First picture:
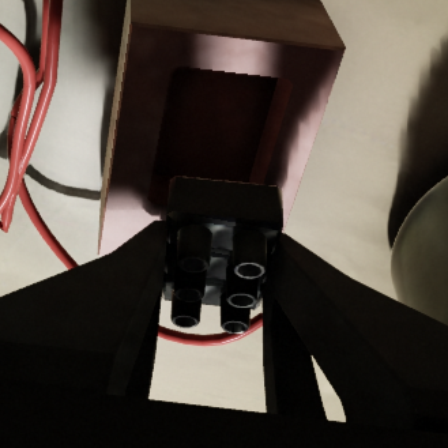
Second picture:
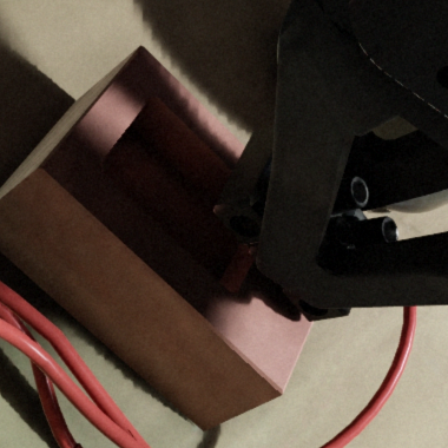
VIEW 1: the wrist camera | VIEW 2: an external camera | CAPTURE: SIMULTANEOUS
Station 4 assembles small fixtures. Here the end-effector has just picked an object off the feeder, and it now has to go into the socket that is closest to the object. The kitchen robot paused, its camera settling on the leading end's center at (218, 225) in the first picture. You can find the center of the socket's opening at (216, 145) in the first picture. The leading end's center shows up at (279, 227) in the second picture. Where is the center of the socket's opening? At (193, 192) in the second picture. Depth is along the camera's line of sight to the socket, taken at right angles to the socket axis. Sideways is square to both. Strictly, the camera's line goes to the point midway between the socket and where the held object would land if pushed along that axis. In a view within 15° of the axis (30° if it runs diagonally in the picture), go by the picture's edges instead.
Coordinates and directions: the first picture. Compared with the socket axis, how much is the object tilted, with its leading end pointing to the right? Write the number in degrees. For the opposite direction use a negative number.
9

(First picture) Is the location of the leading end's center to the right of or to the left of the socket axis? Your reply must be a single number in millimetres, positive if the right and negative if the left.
-2.1

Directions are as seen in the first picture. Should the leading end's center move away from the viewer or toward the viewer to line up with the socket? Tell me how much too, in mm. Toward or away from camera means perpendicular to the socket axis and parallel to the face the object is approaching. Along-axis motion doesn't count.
toward, 15.8 mm

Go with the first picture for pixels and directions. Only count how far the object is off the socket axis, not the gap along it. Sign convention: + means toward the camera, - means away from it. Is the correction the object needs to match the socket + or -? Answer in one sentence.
The correction is +.

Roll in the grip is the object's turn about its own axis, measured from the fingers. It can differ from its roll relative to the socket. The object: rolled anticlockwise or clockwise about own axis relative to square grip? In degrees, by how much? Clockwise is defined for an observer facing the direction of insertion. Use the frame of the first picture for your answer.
0°

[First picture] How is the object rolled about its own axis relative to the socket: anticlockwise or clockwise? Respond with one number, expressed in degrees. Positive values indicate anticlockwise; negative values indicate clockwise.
6

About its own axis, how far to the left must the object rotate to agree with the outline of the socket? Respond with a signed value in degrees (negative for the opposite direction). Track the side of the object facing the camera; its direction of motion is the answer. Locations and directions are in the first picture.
-6

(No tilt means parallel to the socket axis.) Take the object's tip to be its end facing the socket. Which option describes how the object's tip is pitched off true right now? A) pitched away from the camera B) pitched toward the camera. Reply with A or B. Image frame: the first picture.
B

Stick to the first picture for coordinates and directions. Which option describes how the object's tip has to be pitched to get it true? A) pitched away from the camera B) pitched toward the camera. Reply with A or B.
A

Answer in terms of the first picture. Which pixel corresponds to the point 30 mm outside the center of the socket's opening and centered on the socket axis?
(234, 253)

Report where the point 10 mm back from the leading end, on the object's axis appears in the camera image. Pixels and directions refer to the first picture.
(216, 267)

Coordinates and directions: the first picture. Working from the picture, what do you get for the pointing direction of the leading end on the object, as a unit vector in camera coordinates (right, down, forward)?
[0.10, -0.72, 0.68]

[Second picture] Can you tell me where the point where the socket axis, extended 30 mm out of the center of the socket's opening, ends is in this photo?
(304, 116)

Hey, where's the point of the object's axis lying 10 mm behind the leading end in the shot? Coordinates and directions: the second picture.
(322, 218)

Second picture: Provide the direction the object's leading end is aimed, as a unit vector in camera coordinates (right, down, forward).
[-0.79, 0.22, 0.58]

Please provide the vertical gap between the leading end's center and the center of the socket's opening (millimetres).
5.8 mm

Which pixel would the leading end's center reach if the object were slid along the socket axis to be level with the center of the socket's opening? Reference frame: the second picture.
(258, 240)

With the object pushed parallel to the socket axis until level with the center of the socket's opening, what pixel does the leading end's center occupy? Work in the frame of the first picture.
(215, 206)
